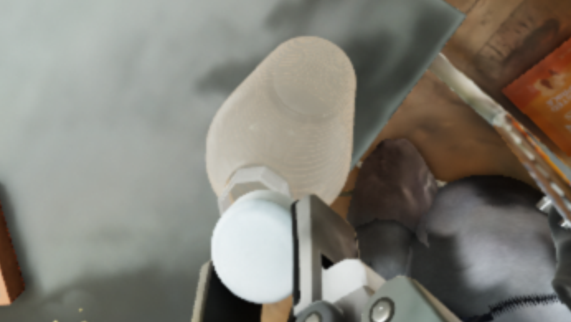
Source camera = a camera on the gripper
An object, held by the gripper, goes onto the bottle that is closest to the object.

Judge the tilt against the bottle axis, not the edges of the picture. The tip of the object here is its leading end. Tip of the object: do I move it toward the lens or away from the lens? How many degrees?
Toward the lens, 11°
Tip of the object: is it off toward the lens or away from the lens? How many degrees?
Away from the lens, 11°
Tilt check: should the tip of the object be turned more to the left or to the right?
left
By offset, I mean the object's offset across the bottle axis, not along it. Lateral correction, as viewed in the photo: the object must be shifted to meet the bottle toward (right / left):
Left
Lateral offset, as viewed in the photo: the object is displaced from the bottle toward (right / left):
Right
